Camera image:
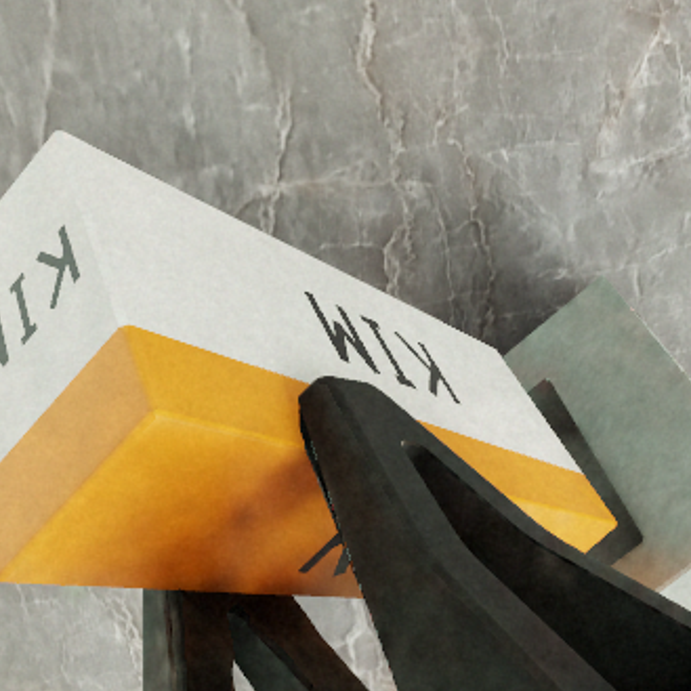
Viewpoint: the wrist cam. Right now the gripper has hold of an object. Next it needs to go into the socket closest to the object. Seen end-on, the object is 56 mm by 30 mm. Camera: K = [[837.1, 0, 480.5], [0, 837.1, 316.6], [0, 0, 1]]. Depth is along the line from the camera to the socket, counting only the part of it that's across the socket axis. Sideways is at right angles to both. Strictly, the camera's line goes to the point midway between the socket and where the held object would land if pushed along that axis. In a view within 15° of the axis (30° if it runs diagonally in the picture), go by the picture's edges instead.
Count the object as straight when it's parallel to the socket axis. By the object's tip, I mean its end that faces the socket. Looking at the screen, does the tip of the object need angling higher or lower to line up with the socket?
Lower

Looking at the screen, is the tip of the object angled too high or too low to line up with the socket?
Too high

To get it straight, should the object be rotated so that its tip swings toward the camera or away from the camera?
Toward the camera
